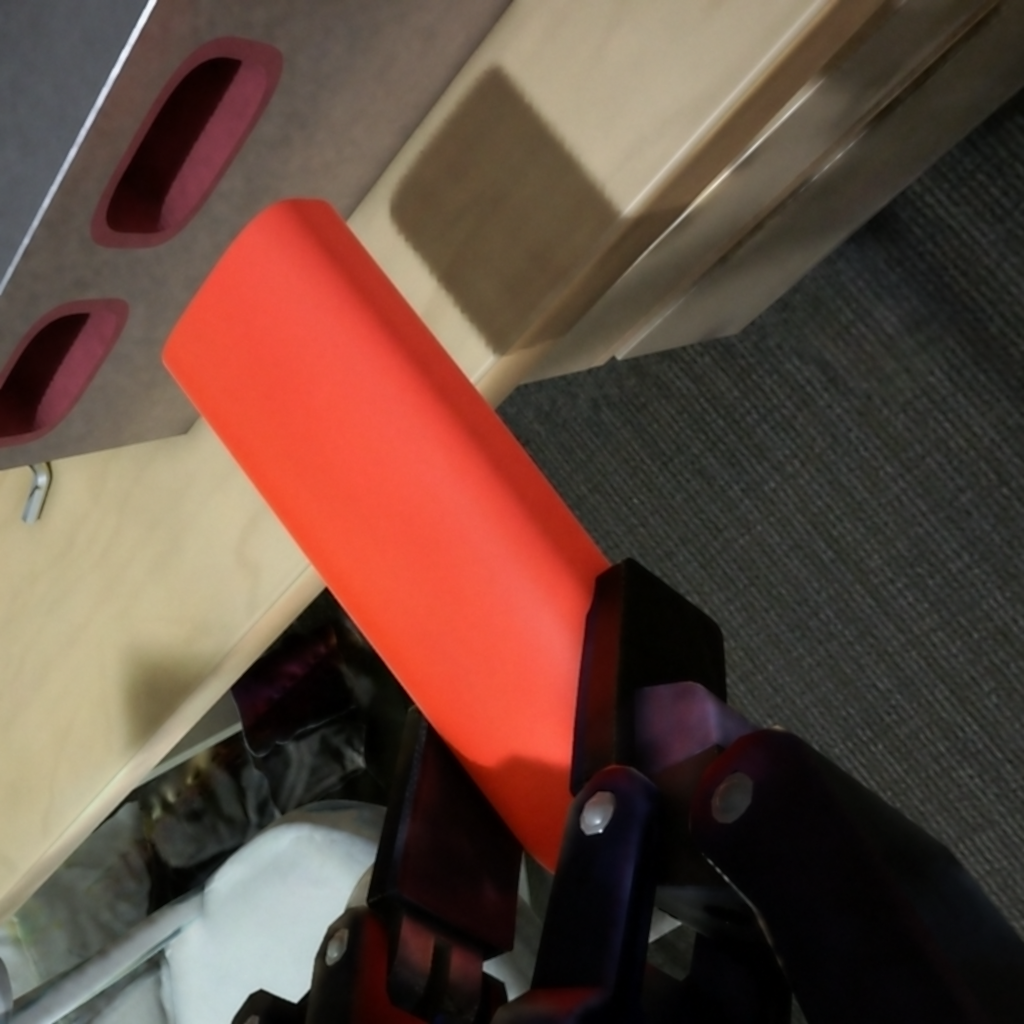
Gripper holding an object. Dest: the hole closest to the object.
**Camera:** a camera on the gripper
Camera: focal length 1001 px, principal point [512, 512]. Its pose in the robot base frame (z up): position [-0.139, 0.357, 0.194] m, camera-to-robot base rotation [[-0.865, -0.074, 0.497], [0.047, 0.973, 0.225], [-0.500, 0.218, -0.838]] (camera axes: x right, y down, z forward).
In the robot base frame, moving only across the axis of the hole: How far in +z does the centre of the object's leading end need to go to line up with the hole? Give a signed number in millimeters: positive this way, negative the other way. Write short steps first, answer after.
Move right ≈ 5.4 mm, along [-0.62, -0.52, -0.59]
Move away from the camera ≈ 8.2 mm, along [0.45, 0.38, -0.81]
z: 5.4 × -0.59 + 8.2 × -0.81 = -9.8 mm
Answer: -9.8
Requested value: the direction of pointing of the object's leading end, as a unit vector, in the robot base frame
[0.65, -0.76, 0.02]
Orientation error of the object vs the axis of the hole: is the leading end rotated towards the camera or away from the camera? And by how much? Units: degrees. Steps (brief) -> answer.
If it were straight, the object would be seen about 63° from end-on
It's seen about 63° from end-on
Its back end leans 63 - 63 = 0°
Answer: 0 degrees
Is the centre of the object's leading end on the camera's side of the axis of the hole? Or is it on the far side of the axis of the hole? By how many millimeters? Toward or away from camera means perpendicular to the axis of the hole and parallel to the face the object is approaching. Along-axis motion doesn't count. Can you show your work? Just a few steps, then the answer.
Leading end at [244, 285], hole at [185, 151]
Gap along the axis ≈ 31.6 mm
Pushed straight in, it lands at [141, 145]
Its miss has a component of 29.9 px towards the camera
Scale that way ≈ 3.66 px/mm
Offset = 29.9 / 3.66 = 8.2 mm
Answer: 8.2 mm to the camera's side
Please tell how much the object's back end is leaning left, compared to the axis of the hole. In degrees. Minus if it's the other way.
-1
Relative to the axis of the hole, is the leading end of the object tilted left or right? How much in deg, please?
1 degree left
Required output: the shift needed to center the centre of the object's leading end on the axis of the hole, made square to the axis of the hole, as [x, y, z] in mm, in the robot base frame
[0.3, 0.2, -9.8]
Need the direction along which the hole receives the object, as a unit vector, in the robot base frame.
[0.64, -0.76, 0.00]
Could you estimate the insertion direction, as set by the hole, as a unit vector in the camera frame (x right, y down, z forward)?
[-0.59, -0.79, 0.15]
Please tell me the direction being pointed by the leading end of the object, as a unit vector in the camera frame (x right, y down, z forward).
[-0.61, -0.78, 0.14]
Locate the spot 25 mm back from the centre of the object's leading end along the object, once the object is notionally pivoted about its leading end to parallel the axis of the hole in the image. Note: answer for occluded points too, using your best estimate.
[329, 402]
